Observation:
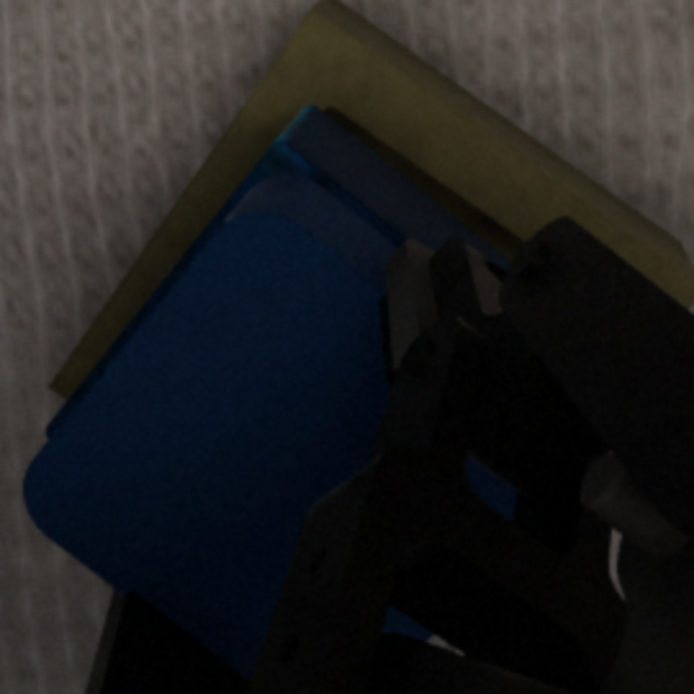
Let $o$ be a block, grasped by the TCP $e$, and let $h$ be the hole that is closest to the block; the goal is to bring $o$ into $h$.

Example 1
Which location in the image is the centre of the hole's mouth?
x=371, y=335

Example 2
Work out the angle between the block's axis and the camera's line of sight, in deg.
21 degrees

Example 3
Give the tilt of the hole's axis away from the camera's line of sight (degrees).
22 degrees

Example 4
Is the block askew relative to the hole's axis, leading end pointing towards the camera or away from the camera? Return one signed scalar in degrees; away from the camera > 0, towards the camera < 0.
1

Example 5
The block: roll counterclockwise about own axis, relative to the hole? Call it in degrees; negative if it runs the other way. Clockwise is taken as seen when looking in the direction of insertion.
-3

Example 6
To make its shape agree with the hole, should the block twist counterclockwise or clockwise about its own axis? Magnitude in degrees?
counterclockwise, 3 degrees

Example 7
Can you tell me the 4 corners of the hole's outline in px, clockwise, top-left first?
x=328, y=103, x=610, y=301, x=411, y=553, x=140, y=368

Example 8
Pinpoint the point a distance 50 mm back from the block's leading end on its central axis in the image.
x=299, y=454

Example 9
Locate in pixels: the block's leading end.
x=339, y=336

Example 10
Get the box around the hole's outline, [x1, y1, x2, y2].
[140, 103, 610, 553]

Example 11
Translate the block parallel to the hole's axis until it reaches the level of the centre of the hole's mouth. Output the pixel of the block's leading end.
x=341, y=329

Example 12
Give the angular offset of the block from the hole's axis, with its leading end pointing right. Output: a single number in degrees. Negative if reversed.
1

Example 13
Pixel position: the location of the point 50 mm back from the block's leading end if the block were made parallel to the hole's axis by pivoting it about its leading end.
x=302, y=462
